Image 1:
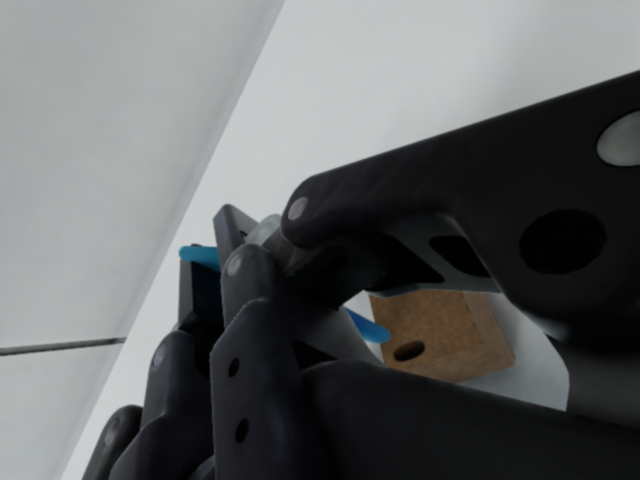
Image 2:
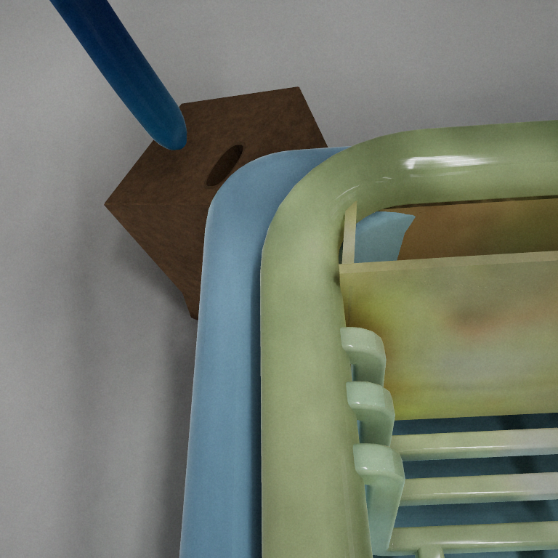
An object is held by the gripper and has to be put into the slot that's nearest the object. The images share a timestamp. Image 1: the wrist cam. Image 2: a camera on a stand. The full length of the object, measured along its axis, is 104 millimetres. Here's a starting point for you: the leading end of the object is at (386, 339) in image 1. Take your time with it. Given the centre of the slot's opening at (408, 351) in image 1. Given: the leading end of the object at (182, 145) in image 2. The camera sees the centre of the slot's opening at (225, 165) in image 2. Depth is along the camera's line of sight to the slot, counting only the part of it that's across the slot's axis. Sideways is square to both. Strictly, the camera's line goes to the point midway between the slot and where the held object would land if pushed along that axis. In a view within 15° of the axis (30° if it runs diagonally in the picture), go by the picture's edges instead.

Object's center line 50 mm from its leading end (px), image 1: (315, 305)
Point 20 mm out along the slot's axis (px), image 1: (386, 340)
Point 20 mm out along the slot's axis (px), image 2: (185, 103)
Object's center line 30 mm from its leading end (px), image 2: (108, 41)
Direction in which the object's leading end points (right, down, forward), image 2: [0.43, 0.61, 0.66]
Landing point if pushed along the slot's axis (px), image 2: (204, 177)
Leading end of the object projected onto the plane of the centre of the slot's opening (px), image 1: (397, 345)

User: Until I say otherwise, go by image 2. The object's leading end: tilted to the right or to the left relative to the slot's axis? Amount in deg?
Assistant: Right, 0.5°

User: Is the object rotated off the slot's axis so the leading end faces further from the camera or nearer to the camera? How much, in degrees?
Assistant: 0.0°
